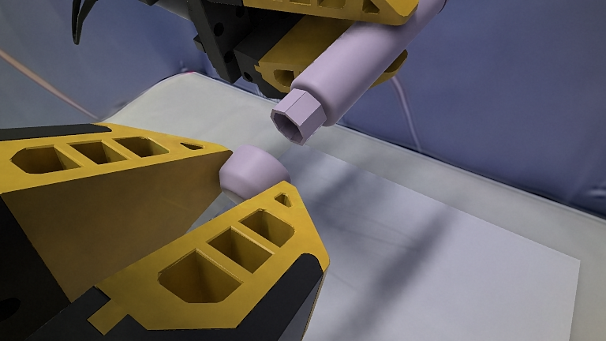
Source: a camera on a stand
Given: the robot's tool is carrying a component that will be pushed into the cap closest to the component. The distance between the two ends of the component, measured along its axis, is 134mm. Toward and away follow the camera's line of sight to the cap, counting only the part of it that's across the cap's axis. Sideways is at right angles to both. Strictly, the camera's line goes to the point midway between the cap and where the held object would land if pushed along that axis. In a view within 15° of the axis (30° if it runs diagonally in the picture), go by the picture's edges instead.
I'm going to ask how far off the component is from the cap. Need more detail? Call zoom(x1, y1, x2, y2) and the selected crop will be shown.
zoom(210, 30, 400, 220)
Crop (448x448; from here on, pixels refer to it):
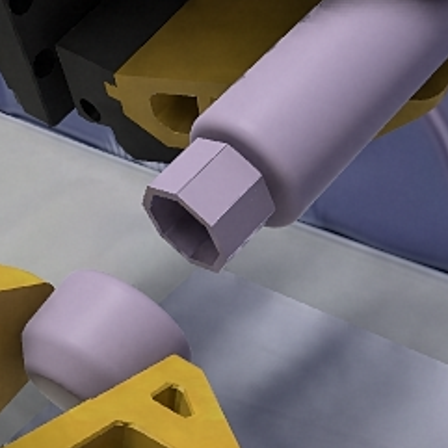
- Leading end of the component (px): [183, 231]
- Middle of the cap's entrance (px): [133, 316]
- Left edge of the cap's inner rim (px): [82, 276]
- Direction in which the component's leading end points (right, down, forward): [-0.64, 0.70, -0.32]
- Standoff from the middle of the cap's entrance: 15 mm
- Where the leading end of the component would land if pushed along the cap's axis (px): [125, 304]
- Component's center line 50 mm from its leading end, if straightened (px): [345, 25]

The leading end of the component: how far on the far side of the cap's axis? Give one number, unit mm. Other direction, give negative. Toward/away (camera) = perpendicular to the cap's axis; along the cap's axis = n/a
-2

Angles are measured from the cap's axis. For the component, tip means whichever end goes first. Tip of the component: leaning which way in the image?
Left

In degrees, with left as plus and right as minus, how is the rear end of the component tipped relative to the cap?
-6°

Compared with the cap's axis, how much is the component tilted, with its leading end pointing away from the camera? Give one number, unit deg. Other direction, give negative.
4

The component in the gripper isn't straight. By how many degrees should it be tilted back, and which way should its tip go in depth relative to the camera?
4°, tip toward the camera
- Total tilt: 7 degrees
